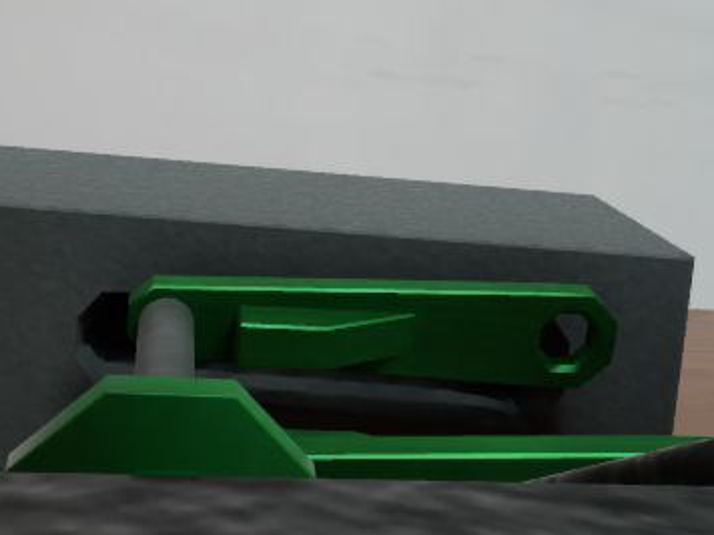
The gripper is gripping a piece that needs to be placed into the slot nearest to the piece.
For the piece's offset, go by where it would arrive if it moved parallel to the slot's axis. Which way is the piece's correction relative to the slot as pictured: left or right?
Left

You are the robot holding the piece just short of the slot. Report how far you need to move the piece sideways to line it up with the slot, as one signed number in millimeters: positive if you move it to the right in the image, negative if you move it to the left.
-7.9 mm

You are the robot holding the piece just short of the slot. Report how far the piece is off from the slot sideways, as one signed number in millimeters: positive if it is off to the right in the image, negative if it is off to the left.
+7.9 mm

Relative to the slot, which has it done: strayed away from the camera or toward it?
toward

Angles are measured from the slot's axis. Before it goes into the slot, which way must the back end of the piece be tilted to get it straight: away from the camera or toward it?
The back end must be tilted 8° toward the camera.

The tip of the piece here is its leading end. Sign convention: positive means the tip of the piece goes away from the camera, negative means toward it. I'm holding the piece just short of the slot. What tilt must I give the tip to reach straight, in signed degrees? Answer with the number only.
8

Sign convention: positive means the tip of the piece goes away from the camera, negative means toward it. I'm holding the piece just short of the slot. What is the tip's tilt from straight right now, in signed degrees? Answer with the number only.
-8
